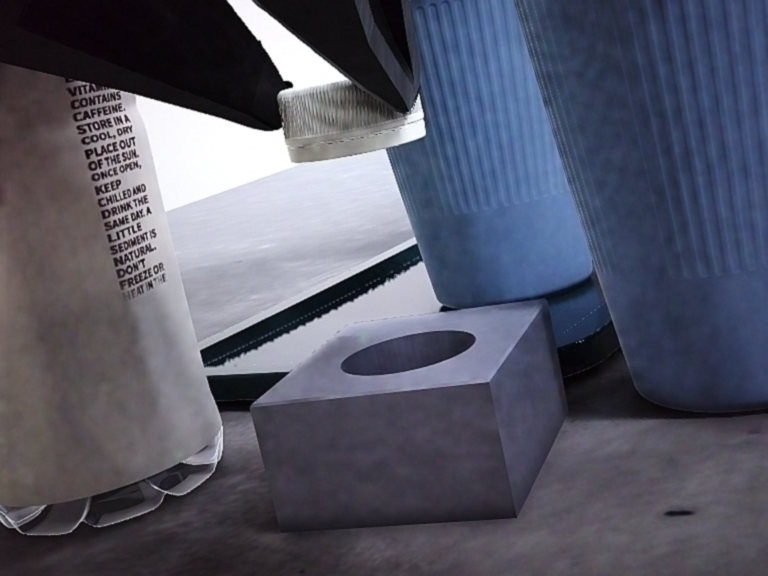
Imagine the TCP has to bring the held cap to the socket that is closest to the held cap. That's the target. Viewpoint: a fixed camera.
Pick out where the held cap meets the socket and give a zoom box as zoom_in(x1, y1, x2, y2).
zoom_in(130, 50, 590, 510)
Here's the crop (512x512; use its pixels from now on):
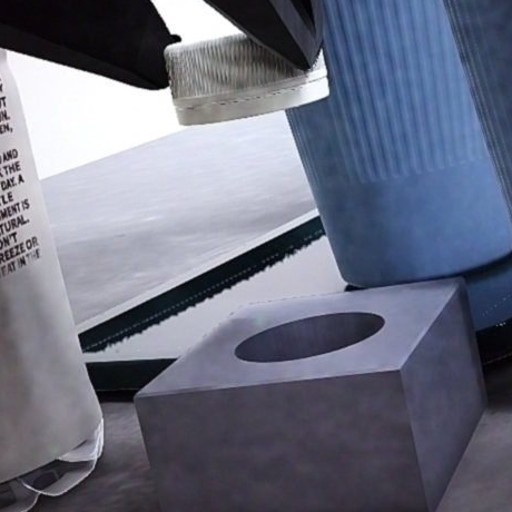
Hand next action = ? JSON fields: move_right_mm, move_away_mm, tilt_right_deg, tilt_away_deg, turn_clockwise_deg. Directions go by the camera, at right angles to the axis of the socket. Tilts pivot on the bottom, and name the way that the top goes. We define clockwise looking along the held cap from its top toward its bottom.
{"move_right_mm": 1.0, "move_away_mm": 4.3, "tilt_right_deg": -1, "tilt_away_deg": 1, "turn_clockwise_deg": 0}
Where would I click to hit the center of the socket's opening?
x=309, y=336
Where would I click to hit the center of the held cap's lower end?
x=254, y=109
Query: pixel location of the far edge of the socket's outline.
x=305, y=318
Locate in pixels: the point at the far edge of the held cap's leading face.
x=252, y=103
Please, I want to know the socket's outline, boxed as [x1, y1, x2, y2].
[234, 312, 384, 362]
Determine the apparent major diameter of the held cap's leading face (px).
154
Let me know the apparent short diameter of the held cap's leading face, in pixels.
13
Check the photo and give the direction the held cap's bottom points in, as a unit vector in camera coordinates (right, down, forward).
[0.19, 0.96, 0.21]
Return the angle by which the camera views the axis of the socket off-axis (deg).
75
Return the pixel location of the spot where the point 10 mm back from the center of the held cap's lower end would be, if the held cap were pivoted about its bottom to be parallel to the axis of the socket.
x=243, y=58
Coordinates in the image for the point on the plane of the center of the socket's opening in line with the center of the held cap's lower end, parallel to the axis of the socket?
x=305, y=342
